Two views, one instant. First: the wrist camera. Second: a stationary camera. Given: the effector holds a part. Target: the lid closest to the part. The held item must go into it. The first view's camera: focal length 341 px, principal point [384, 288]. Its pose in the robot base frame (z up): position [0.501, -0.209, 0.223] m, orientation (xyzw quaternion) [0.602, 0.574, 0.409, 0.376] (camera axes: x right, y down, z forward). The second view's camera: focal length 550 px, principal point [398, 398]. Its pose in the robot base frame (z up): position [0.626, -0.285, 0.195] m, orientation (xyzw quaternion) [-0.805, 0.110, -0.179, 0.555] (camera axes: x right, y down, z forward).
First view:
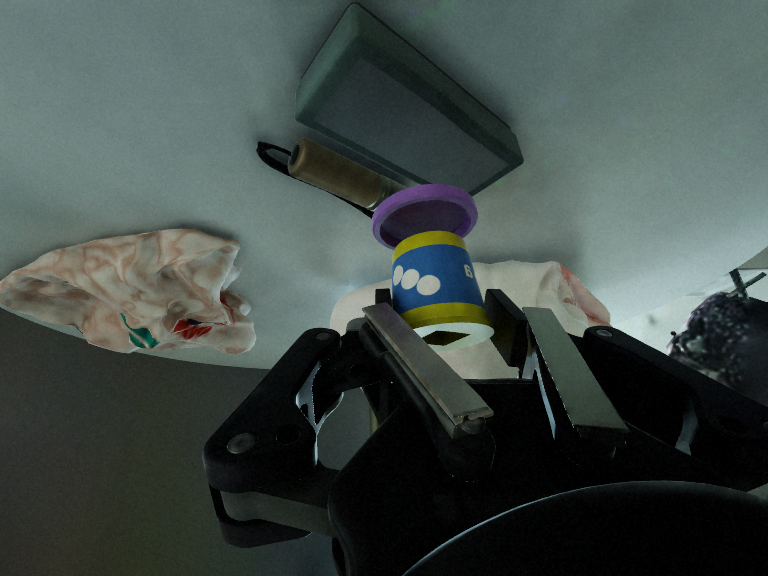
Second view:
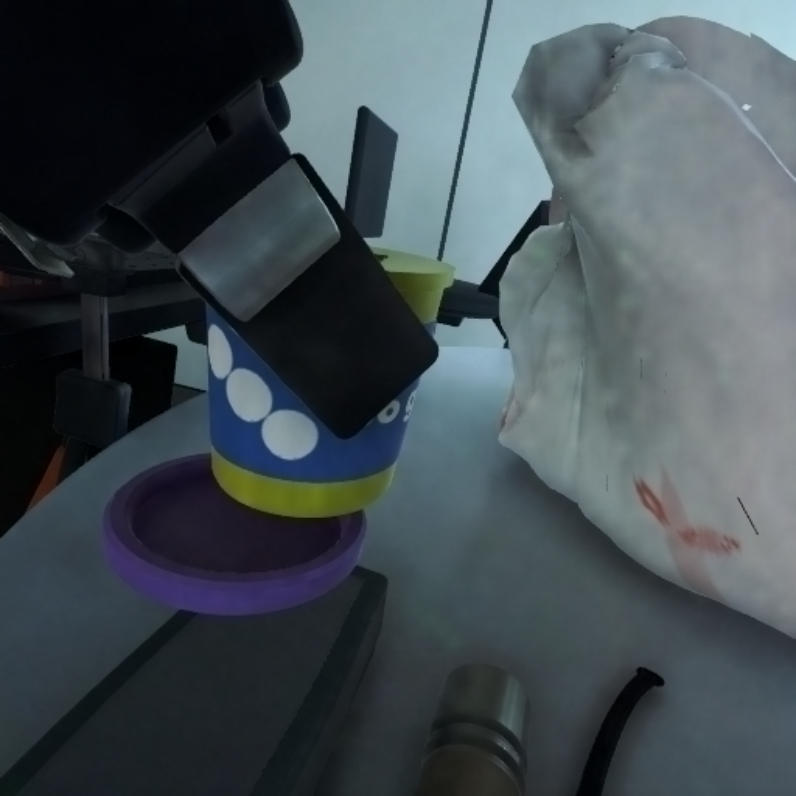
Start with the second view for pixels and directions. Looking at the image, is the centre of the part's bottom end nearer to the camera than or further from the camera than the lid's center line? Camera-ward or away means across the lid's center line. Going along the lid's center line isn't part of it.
Further
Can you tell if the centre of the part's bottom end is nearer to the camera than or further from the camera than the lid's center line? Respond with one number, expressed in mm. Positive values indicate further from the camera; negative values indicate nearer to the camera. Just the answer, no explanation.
+5.8
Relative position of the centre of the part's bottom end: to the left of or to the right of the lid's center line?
Right
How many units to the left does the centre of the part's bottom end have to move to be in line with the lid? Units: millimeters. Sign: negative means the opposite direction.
+11.8
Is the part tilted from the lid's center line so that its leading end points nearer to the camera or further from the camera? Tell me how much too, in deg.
0.3 degrees further
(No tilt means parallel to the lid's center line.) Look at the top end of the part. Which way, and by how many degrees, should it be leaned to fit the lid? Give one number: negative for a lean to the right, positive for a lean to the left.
-2.0°
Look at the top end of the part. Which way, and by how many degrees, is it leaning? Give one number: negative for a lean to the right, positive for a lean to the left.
+2.0°
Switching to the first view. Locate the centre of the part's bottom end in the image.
[428, 250]
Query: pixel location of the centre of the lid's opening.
[424, 228]
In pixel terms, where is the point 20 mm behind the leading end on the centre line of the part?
[433, 285]
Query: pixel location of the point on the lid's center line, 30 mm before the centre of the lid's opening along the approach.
[431, 284]
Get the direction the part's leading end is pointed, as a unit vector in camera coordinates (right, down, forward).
[-0.06, -0.91, 0.42]
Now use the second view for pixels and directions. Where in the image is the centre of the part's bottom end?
[304, 471]
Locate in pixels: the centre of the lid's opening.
[242, 505]
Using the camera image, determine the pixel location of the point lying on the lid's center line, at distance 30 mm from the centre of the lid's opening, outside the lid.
[254, 366]
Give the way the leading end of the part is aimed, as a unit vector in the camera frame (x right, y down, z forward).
[-0.13, 0.93, 0.33]
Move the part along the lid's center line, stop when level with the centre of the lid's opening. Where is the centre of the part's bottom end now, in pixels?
[301, 494]
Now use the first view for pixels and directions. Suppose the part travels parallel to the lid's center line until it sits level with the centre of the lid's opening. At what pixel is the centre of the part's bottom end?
[427, 241]
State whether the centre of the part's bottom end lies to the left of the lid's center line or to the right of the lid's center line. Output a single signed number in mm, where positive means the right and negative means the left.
+0.6
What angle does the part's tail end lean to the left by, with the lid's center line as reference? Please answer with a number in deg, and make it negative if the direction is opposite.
-0.5
